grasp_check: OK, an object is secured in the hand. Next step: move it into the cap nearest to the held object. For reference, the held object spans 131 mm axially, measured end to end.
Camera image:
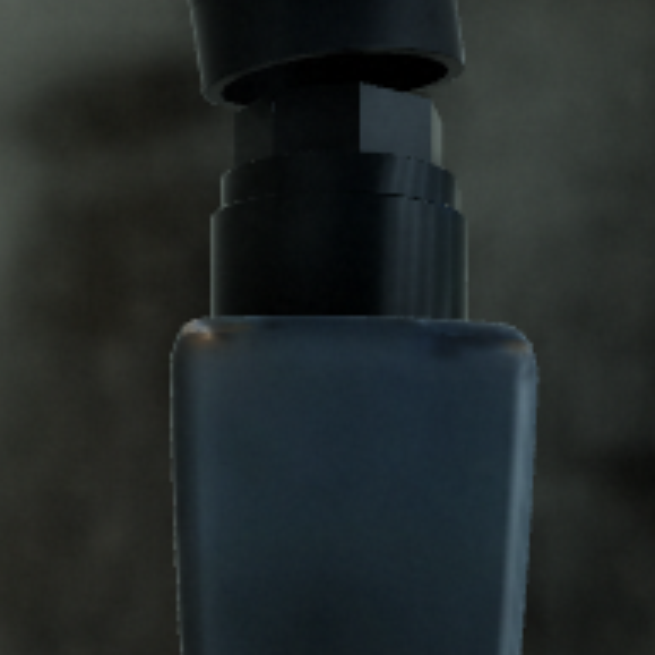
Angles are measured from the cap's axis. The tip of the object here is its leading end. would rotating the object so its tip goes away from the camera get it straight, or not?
no
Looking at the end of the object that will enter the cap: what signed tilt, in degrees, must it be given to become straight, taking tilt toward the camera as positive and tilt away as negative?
7°
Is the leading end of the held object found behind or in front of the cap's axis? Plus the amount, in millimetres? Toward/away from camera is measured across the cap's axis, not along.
4 mm behind
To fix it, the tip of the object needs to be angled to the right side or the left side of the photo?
It needs to be angled to the left side.
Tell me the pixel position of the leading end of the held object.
[340, 115]
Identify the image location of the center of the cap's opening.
[334, 81]
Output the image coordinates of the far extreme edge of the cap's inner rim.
[337, 103]
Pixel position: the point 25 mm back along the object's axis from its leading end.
[339, 301]
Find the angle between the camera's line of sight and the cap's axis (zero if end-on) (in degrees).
76
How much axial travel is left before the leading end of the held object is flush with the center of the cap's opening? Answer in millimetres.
4 mm
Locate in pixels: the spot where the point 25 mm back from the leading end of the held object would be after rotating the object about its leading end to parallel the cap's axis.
[364, 301]
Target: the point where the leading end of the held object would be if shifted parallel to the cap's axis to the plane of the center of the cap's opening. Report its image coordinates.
[336, 88]
